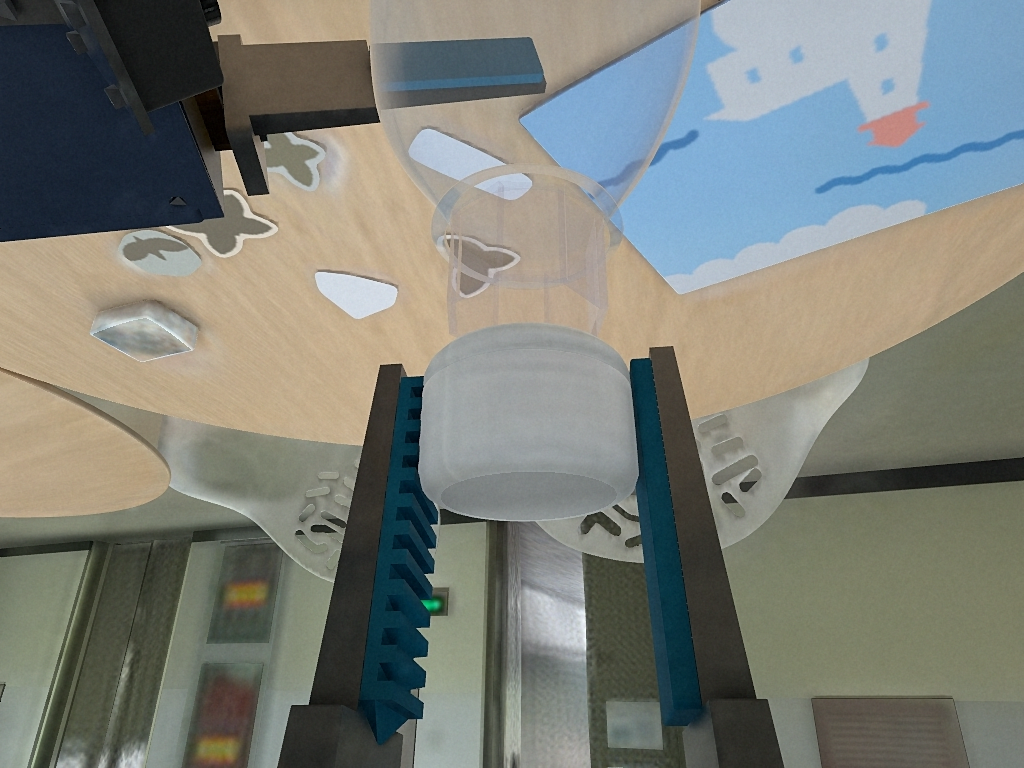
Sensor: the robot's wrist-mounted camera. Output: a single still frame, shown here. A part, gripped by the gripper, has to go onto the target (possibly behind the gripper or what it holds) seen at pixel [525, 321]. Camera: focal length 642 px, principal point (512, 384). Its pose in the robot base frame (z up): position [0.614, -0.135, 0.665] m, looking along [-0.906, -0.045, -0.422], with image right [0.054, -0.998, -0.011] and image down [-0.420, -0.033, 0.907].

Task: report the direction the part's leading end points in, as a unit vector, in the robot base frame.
[-0.01, 0.02, -1.00]

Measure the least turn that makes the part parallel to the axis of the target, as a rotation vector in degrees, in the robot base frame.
[-1, -1, 0]

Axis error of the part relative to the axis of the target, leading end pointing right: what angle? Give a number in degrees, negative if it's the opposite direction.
-1

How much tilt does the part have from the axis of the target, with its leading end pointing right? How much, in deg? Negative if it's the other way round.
-1

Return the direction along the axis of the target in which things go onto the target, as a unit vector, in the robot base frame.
[0.00, 0.00, -1.00]

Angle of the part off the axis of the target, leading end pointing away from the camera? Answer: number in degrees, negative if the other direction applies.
1

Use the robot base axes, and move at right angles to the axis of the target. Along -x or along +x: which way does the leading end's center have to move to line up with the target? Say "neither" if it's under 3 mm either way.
neither

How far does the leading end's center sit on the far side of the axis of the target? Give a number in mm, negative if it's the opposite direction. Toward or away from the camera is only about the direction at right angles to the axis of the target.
2.0

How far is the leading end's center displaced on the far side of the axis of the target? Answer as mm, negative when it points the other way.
2.0
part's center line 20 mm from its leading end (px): (528, 487)
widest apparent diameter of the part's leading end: 195 px
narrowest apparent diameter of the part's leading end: 90 px
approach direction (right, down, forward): [0.01, -0.91, 0.42]
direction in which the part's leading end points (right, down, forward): [-0.01, -0.90, 0.43]
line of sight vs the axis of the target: 59 degrees
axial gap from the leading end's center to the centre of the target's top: 7.8 mm
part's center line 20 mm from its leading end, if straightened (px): (525, 487)
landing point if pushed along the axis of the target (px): (526, 326)
